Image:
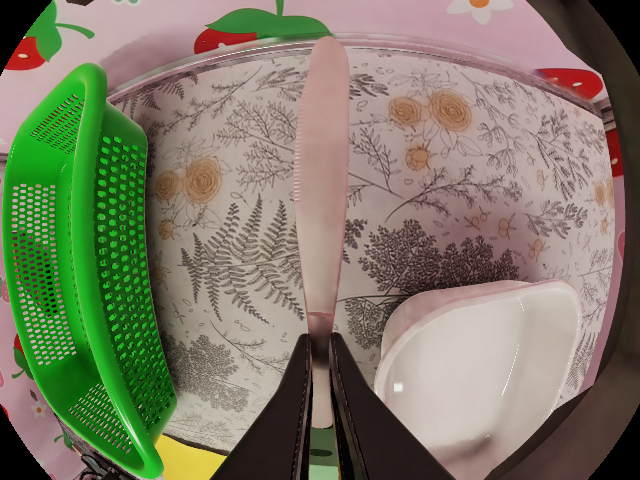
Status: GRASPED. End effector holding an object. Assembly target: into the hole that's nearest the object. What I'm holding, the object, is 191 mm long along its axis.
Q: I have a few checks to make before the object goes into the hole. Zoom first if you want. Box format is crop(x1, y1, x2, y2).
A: crop(240, 350, 370, 480)
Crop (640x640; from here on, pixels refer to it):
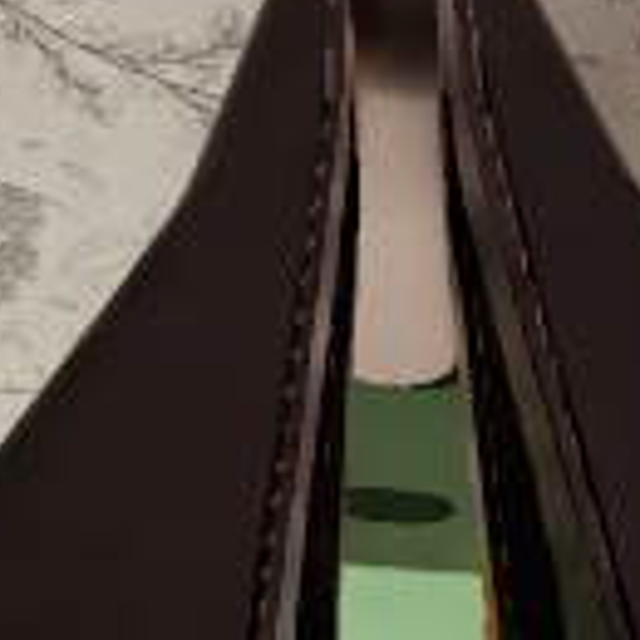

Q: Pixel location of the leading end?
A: (390, 380)

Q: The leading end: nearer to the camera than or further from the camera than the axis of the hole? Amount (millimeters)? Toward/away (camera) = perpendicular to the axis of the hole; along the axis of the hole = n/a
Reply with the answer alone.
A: 5 mm further

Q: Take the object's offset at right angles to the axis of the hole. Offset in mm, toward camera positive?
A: -5 mm

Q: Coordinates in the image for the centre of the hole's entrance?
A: (387, 505)

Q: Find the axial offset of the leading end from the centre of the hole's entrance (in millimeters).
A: 22

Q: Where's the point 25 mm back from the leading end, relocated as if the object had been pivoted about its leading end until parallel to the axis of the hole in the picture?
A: (393, 245)

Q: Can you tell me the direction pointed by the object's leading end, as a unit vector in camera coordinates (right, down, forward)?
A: [-0.01, 0.93, 0.36]

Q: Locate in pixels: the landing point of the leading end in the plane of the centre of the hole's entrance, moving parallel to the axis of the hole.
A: (388, 480)

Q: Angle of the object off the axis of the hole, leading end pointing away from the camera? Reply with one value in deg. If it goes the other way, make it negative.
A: +17.4

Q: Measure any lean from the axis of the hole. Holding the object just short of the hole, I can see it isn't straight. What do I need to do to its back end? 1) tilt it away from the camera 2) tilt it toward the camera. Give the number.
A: 1
